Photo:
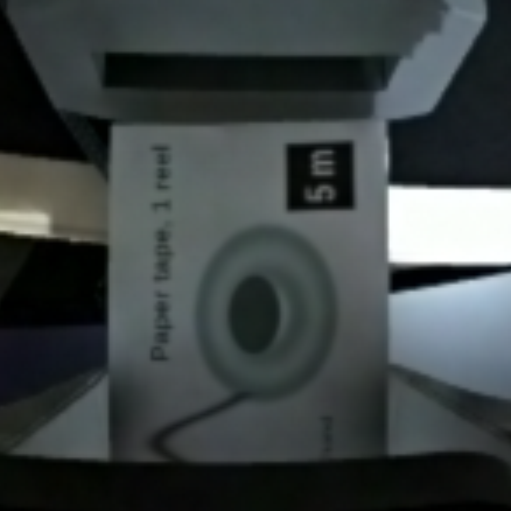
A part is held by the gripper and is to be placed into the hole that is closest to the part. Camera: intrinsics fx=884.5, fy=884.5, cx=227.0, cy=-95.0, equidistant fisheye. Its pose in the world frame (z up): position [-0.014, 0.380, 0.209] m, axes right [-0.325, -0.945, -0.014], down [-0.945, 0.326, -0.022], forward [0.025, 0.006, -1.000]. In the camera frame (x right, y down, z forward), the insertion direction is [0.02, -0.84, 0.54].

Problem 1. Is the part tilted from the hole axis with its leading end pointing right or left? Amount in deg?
1° left

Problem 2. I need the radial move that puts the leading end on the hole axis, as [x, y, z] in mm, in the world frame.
[9.5, -2.6, 16.0]

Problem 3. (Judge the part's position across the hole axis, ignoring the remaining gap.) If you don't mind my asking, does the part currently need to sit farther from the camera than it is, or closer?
closer

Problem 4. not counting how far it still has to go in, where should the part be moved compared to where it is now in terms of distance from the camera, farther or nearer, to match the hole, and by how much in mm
nearer, 19 mm

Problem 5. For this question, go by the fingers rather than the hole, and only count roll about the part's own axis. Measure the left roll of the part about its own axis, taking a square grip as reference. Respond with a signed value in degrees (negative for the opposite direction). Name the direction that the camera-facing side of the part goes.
+2

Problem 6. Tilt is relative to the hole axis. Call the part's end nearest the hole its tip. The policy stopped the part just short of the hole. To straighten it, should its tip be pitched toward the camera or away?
Its tip should be pitched away from the camera.

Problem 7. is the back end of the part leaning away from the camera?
yes

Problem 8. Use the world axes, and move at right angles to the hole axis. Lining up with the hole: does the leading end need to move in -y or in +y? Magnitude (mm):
3 mm -y
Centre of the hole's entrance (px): (245, 73)
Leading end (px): (247, 125)
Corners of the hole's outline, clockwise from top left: (88, 50), (402, 54), (386, 91), (102, 88)
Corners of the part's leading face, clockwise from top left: (109, 120), (386, 117), (374, 126), (121, 129)
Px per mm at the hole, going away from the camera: 2.2
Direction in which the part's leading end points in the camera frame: [0.00, -0.94, 0.34]
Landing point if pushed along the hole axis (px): (247, 111)
